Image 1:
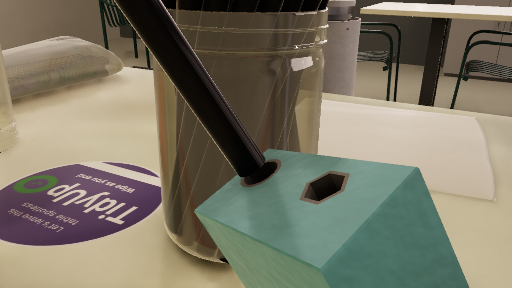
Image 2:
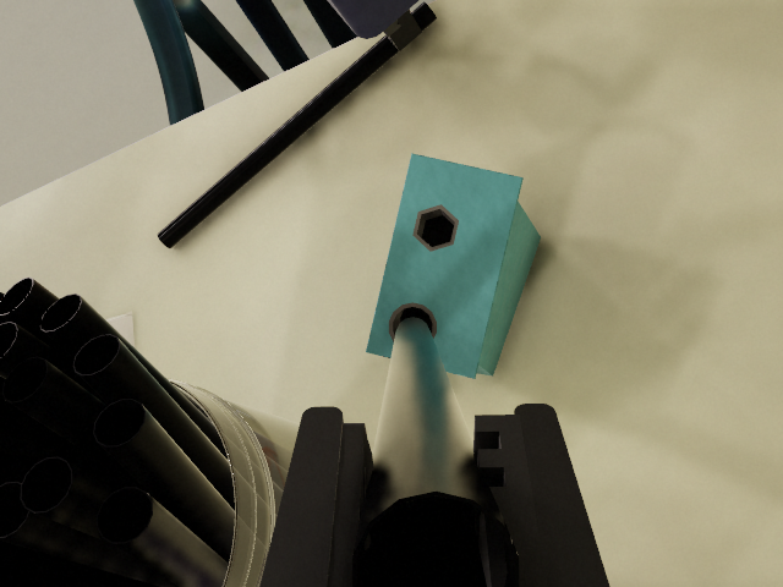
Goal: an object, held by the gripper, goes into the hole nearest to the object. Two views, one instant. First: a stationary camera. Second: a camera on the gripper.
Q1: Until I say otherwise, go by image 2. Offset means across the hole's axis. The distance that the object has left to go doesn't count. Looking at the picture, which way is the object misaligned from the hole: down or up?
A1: Down

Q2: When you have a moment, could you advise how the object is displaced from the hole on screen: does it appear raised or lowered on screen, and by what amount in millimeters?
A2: Lowered, 2.1 mm

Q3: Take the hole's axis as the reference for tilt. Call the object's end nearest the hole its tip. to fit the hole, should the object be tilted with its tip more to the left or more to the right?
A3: right
